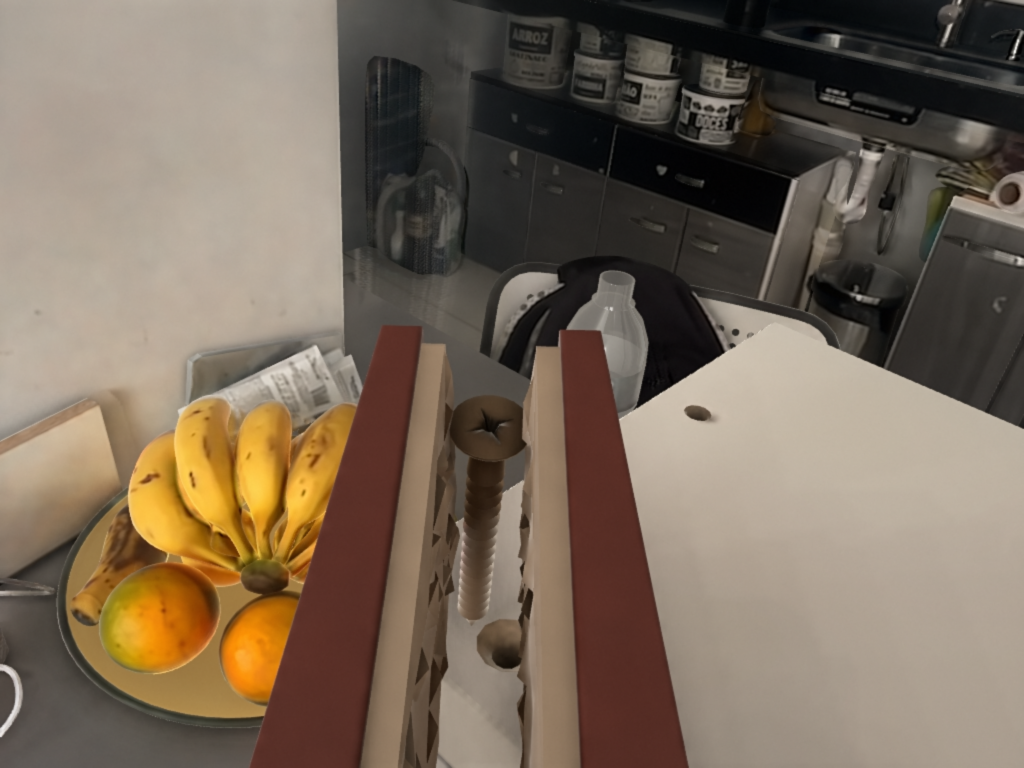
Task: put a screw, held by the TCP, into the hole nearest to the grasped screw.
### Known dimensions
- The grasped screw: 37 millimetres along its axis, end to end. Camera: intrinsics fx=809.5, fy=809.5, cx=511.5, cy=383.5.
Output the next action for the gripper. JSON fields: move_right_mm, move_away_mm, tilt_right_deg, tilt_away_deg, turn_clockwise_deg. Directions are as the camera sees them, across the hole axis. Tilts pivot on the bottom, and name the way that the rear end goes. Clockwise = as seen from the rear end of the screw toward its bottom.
{"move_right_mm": 4.7, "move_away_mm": -1.4, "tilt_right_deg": 0, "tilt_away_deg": 13, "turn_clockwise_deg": 0}
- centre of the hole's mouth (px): (508, 644)
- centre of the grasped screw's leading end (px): (471, 626)
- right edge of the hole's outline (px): (536, 648)
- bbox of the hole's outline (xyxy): [481, 623, 535, 667]
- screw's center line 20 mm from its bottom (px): (480, 532)
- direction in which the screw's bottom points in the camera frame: [-0.08, 0.69, 0.72]
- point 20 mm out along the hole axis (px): (526, 518)
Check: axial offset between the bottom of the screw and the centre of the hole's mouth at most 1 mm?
yes
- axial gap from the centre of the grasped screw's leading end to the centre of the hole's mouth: 1 mm
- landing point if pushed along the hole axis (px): (470, 630)
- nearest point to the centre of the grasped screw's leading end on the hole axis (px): (509, 640)
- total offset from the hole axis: 5 mm
